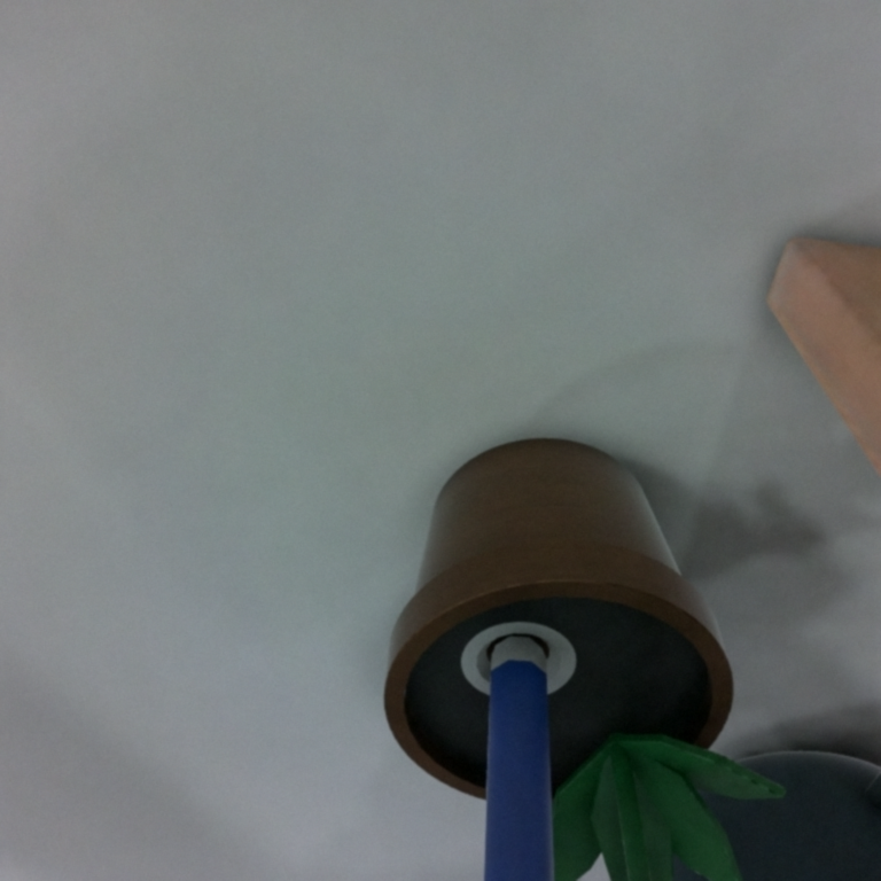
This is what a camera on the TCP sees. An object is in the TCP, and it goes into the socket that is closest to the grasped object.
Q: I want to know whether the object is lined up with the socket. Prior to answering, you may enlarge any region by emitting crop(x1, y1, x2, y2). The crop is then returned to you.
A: crop(420, 570, 670, 820)
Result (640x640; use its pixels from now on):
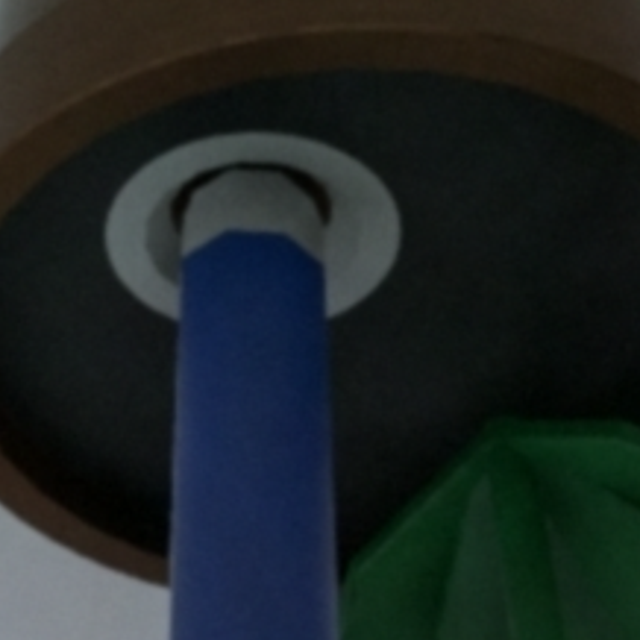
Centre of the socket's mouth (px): (252, 236)
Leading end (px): (251, 211)
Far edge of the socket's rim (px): (256, 303)
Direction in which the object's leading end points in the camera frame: [0.07, -0.53, 0.85]
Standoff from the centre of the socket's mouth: 1.4 mm
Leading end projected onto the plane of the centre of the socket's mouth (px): (251, 196)

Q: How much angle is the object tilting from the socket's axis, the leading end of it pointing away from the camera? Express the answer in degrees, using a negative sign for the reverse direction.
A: +3.3

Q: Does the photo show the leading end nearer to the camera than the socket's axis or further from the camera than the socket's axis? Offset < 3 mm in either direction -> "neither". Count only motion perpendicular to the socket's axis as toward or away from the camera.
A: Nearer

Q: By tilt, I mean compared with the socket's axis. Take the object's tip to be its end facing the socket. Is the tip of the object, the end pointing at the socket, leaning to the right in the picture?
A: Yes
